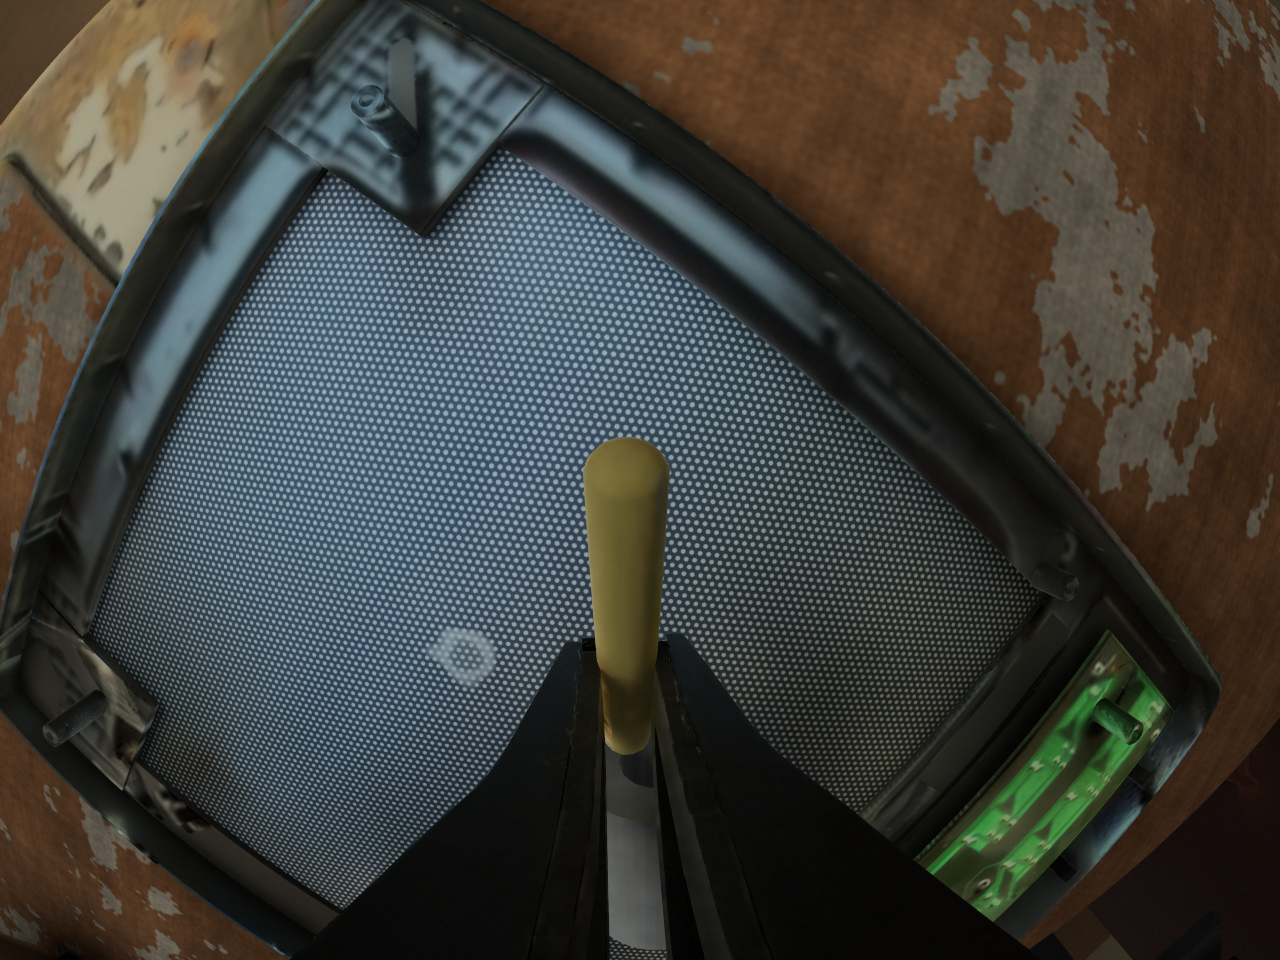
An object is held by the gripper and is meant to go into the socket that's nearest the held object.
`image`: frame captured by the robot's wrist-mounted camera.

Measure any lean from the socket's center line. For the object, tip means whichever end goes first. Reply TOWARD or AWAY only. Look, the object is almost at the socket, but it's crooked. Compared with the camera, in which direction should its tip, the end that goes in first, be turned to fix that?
TOWARD

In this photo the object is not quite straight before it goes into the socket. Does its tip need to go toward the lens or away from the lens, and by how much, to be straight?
Toward the lens, 24°

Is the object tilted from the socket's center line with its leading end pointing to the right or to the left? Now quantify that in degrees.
left, 1°

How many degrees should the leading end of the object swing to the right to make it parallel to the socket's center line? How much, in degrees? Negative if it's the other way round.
1
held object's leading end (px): (626, 737)
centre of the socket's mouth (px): (654, 760)
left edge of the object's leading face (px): (605, 737)
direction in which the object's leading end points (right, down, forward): [-0.01, 0.69, 0.72]
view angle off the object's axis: 21°
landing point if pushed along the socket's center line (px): (627, 760)
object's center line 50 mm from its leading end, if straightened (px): (618, 465)
